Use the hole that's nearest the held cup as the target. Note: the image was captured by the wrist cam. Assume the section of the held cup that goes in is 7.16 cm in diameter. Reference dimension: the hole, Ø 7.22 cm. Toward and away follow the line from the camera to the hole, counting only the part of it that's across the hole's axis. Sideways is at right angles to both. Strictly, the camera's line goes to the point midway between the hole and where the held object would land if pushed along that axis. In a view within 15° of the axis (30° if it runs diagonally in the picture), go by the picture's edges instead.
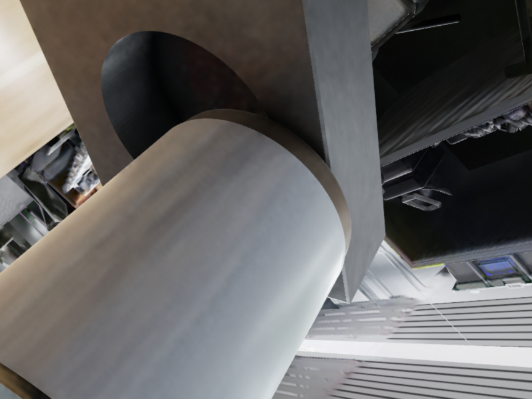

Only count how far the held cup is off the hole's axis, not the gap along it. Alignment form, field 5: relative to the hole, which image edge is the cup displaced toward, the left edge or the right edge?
Right edge
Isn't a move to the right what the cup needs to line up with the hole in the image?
No
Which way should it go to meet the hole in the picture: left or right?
Left
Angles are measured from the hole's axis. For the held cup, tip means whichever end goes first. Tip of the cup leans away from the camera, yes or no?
Yes
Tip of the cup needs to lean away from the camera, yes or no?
No
